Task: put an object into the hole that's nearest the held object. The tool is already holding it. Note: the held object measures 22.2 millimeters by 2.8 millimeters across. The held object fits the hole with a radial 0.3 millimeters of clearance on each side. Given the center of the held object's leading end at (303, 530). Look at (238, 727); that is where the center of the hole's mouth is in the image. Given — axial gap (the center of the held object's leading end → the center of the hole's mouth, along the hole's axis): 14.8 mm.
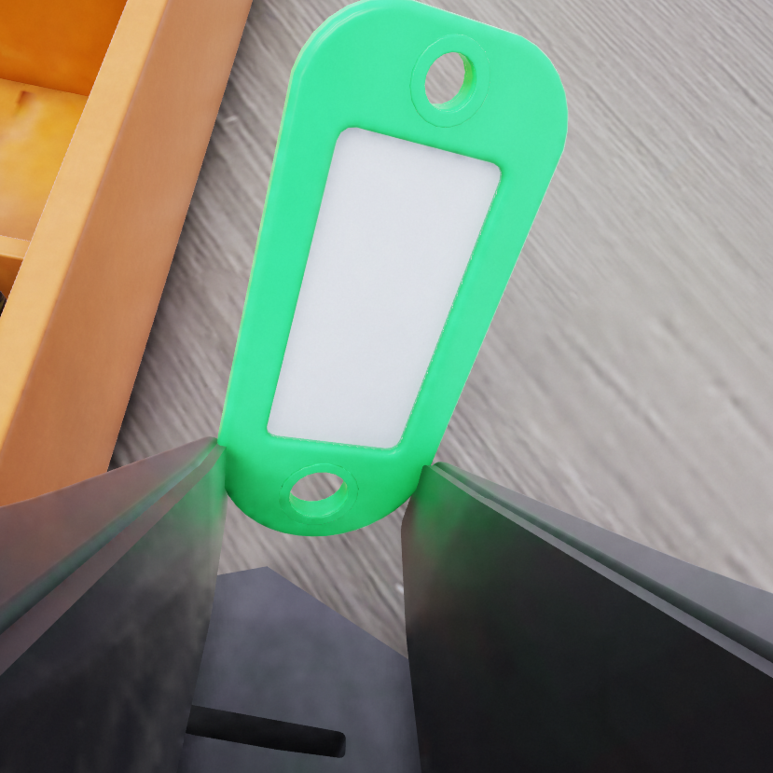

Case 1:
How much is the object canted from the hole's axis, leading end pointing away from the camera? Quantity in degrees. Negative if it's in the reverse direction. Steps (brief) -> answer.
Leading end at (303, 530)
30 mm back along its center line: (382, 277)
If it were straight, that would be at (379, 273)
The difference has a component of 2.7 px toward the camera
At about 3.65 px/mm, that's 2.7 / 3.65 = 0.7 mm
Its rear end leans asin(0.7 / 30) = 1° that way, so its leading end points away from the camera
So: 1
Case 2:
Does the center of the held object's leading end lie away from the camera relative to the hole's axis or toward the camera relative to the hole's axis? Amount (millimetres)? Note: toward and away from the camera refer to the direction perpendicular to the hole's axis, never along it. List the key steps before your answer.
Leading end at (303, 530), hole at (238, 727)
Gap along the axis ≈ 14.8 mm
Pushed straight in, it lands at (276, 620)
Its miss has a component of 112.6 px away from the camera
Scale that way ≈ 7.25 px/mm
Offset = 112.6 / 7.25 = 15.5 mm
So: Away, 15.5 mm
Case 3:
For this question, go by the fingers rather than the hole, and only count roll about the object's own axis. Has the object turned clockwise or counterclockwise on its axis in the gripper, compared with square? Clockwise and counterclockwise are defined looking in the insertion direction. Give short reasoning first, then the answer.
Across its leading end, its midline runs from (253, 526) to (351, 534)
Square in the fingers, that would run from (253, 521) to (352, 539)
So it's rolled about 9° counterclockwise
So: Counterclockwise
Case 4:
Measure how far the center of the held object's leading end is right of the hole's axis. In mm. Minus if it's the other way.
0.6
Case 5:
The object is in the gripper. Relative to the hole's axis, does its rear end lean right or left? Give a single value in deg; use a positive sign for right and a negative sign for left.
1
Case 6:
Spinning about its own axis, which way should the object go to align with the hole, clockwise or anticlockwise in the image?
It should go clockwise.
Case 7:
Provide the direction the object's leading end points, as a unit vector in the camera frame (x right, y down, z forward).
[-0.26, 0.78, 0.56]
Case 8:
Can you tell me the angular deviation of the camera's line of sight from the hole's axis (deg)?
34 deg
